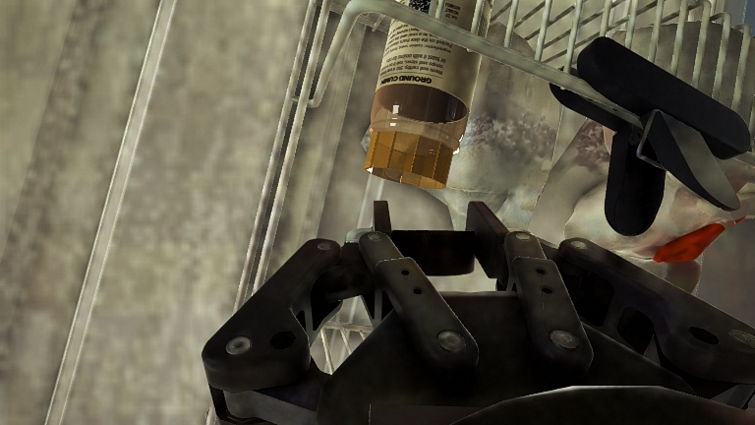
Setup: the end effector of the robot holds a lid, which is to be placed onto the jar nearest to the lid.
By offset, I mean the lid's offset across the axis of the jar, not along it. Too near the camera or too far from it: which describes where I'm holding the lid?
Too far from it.

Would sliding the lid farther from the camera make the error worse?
Yes

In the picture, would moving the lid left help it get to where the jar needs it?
Yes

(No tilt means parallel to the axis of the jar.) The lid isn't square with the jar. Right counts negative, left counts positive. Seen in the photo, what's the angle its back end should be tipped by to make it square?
12.3°
